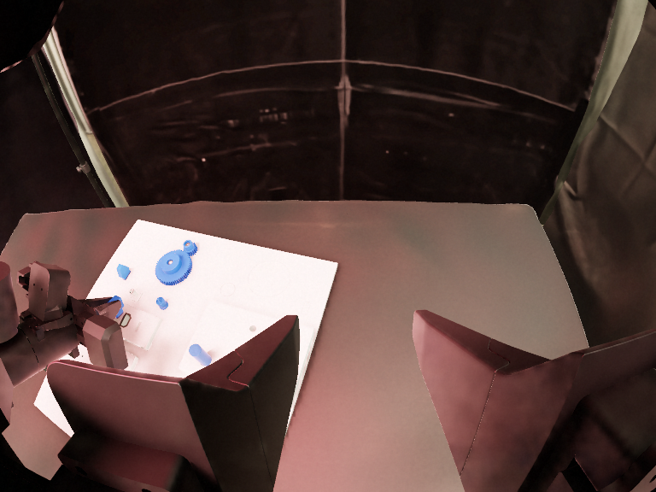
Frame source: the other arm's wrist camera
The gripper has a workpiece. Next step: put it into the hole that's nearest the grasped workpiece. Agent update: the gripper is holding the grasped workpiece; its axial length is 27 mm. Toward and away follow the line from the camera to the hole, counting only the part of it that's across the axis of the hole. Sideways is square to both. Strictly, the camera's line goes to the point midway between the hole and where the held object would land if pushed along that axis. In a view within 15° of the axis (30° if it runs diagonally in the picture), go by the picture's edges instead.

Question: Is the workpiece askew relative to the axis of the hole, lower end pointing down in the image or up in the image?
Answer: Down

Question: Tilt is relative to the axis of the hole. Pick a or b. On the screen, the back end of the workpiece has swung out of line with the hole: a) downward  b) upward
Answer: b

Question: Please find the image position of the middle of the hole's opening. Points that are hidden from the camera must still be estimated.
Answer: (125, 320)

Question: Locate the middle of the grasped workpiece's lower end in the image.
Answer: (119, 314)

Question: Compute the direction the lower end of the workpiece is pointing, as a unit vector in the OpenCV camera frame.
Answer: [-0.07, 0.84, 0.53]

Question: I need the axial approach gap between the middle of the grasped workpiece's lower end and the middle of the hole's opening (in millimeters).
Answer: 18.8 mm

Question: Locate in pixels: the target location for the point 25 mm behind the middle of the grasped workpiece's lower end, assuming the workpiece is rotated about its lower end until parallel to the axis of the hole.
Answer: (110, 306)

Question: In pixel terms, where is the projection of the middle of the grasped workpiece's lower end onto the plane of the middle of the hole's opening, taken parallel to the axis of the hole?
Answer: (125, 320)
